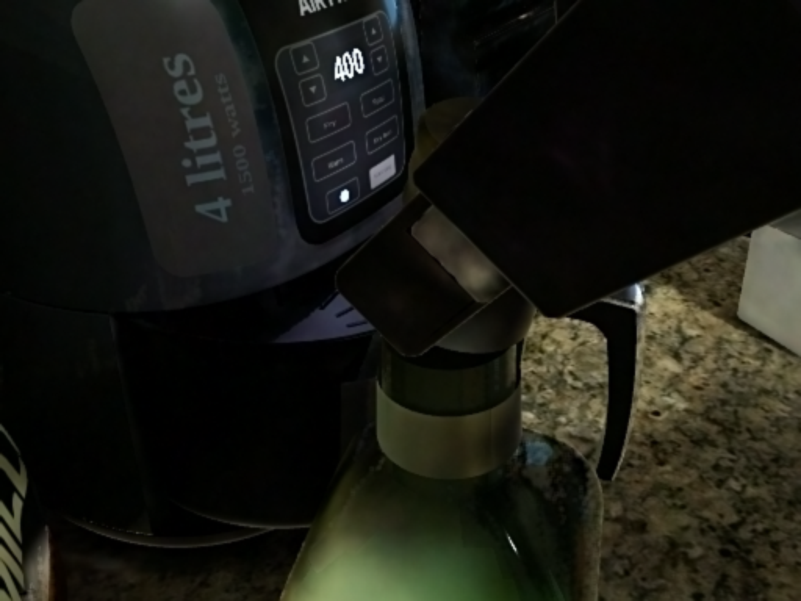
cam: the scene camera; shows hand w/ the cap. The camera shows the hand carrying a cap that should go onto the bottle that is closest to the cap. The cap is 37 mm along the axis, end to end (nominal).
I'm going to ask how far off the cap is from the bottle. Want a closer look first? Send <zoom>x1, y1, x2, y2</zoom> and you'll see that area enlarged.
<zoom>350, 190, 600, 440</zoom>
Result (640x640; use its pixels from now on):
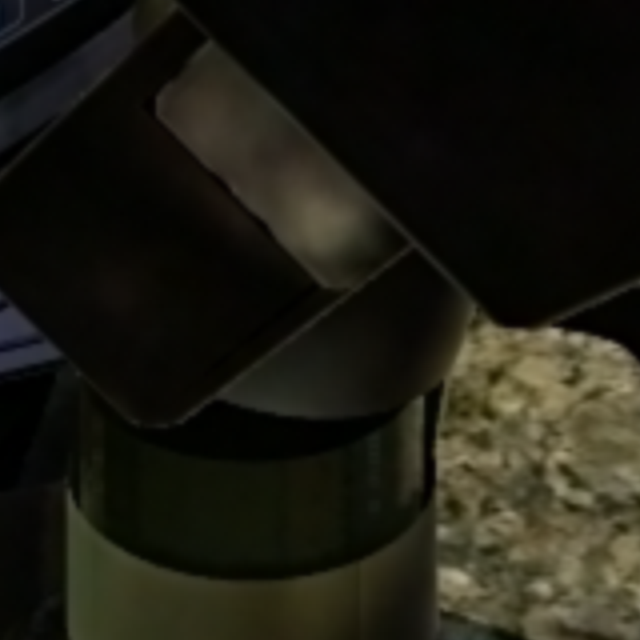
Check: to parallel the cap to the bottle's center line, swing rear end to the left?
Yes
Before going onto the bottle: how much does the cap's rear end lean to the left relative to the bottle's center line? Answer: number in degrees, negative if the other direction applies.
-13.2
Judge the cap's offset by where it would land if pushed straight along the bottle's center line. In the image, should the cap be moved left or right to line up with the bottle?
Left
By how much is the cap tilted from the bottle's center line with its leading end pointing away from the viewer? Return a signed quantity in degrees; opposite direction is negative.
+4.9
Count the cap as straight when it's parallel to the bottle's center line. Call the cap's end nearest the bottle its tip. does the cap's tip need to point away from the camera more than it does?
no
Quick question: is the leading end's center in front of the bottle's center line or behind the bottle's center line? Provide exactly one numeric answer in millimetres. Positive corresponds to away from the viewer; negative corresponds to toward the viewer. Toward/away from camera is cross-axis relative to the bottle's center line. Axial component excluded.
-0.5
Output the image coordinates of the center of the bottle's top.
(249, 359)
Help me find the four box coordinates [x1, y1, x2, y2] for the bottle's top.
[80, 270, 421, 461]
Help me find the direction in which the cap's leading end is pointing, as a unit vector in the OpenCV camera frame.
[-0.19, 0.78, 0.60]
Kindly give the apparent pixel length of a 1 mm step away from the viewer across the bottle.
7.0
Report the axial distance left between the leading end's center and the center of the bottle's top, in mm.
7.2
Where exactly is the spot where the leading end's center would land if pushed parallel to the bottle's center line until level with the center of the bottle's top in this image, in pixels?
(272, 363)
